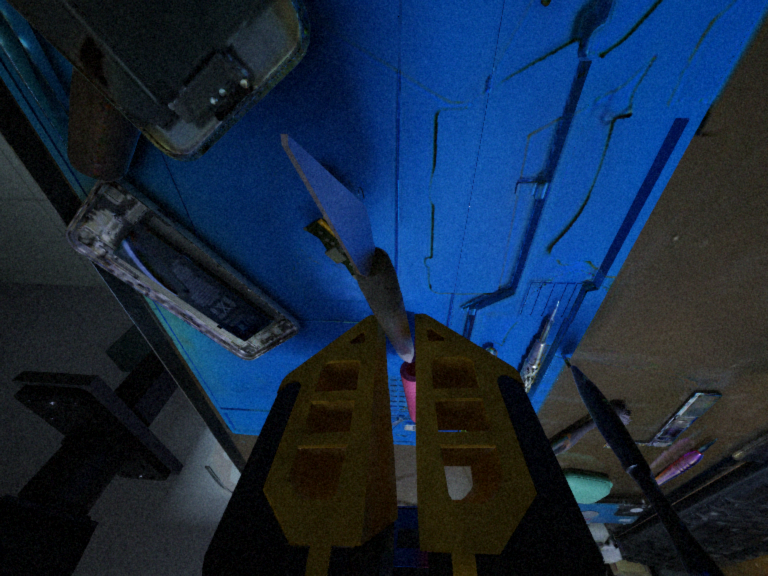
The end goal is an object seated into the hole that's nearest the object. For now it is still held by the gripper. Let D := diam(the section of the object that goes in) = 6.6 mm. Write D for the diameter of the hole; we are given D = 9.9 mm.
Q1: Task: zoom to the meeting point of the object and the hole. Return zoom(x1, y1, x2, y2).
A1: zoom(360, 310, 460, 410)
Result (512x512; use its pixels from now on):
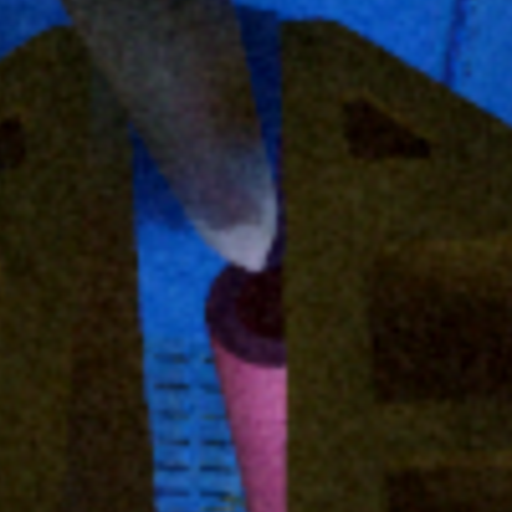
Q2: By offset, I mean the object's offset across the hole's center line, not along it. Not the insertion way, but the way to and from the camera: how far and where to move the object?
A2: 5 mm closer to the camera
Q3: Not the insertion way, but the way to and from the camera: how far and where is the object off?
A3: 5 mm too far from the camera
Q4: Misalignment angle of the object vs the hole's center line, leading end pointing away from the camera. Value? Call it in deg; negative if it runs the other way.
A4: 32
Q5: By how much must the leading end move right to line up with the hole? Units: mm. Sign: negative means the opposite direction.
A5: 2
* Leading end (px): (254, 262)
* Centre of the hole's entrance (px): (280, 303)
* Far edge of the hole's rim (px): (273, 267)
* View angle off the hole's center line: 38°
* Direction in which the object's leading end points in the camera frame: [0.13, 0.36, 0.92]
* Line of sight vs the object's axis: 7°
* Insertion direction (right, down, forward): [0.17, 0.79, 0.58]
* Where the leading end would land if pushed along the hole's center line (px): (256, 272)
